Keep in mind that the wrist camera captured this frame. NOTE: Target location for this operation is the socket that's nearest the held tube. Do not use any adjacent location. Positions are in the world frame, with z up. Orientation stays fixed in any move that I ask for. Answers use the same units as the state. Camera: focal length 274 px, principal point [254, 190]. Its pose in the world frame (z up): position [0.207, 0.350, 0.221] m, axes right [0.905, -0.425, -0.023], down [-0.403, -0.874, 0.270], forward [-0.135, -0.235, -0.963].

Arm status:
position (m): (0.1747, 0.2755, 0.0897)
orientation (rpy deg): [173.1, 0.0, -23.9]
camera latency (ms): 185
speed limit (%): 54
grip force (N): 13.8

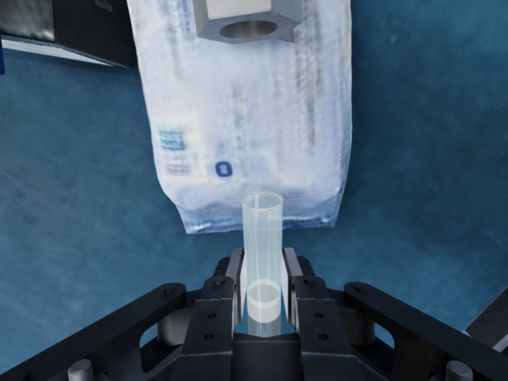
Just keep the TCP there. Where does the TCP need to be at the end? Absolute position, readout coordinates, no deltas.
(0.1747, 0.2755, 0.0897)

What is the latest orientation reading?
[173.1, 0.0, -23.9]
